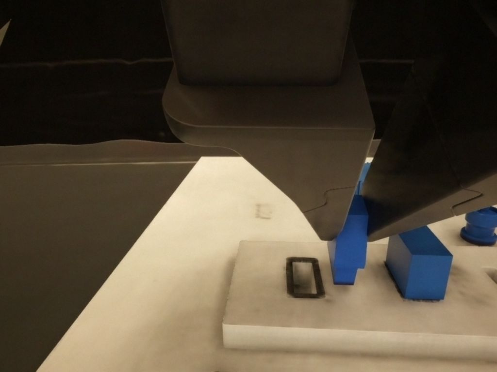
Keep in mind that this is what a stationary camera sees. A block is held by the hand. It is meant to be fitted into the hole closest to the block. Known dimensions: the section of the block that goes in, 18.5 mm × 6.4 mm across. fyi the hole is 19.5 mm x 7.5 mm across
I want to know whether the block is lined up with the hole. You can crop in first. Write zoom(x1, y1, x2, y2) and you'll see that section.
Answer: zoom(250, 140, 410, 300)
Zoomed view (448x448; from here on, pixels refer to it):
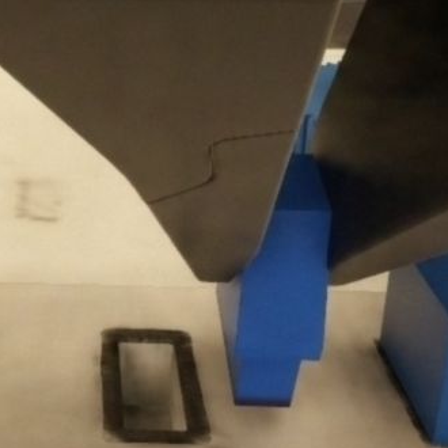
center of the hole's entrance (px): (150, 380)
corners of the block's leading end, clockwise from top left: (215, 291), (265, 292), (290, 407), (234, 405)
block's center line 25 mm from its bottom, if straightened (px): (266, 159)
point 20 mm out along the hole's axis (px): (156, 236)
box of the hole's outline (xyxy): [117, 337, 188, 431]

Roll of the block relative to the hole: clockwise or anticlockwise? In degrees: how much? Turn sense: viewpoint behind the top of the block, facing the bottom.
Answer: anticlockwise, 1 degree

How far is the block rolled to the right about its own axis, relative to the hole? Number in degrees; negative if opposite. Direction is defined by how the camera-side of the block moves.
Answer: 1

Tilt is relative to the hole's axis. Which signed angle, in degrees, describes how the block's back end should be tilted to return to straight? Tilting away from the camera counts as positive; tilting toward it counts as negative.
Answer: +16°

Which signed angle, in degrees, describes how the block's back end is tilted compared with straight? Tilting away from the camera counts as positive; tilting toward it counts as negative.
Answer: -16°
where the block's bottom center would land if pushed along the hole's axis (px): (248, 374)
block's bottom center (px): (250, 345)

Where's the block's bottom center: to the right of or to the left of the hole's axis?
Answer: right

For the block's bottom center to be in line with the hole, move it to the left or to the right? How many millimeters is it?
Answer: left, 11.9 mm

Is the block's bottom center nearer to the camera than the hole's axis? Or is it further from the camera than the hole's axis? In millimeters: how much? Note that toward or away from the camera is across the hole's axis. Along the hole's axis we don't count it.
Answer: further, 4.0 mm

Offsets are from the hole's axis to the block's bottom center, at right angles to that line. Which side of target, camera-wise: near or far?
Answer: Far.

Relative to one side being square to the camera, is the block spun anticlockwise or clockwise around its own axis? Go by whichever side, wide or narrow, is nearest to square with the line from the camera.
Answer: anticlockwise

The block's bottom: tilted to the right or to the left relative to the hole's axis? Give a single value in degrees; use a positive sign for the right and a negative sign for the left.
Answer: -3
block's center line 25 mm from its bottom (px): (280, 191)
